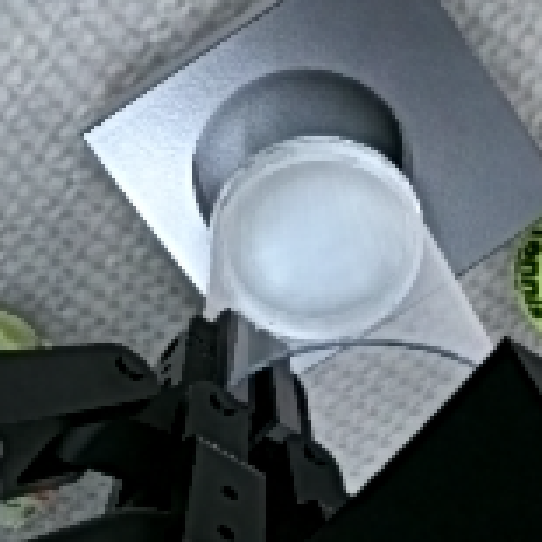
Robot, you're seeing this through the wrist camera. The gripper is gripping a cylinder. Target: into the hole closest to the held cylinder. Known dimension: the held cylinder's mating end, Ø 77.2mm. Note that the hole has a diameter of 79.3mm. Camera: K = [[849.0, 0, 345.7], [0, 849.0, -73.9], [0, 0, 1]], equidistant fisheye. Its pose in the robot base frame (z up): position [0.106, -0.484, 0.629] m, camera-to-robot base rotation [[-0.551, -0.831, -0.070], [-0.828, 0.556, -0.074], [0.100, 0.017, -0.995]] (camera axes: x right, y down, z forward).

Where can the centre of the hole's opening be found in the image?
(303, 176)

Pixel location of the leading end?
(316, 236)

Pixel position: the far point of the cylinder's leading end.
(333, 326)

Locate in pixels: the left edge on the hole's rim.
(194, 193)

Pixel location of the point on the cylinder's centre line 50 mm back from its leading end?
(328, 298)

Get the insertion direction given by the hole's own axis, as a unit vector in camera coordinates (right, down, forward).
[-0.10, -0.02, 0.99]

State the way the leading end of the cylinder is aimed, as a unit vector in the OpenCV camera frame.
[-0.10, -0.04, 0.99]

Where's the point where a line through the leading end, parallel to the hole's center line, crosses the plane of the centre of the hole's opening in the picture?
(316, 235)

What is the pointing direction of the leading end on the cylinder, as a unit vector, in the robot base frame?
[0.02, -0.01, -1.00]

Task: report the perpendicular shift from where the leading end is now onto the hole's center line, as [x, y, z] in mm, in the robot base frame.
[21.3, -9.0, 0.0]

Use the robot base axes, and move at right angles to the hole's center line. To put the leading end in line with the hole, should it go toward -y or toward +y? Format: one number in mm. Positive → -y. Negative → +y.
9

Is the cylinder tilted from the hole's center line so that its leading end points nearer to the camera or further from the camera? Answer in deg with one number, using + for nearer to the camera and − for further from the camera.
1

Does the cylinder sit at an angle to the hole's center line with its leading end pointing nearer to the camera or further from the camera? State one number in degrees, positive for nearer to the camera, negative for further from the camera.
1

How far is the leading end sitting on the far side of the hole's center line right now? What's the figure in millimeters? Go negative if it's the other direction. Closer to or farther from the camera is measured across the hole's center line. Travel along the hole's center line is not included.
23

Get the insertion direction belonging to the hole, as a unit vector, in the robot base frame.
[0.00, 0.00, -1.00]

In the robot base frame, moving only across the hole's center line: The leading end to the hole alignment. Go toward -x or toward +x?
+x
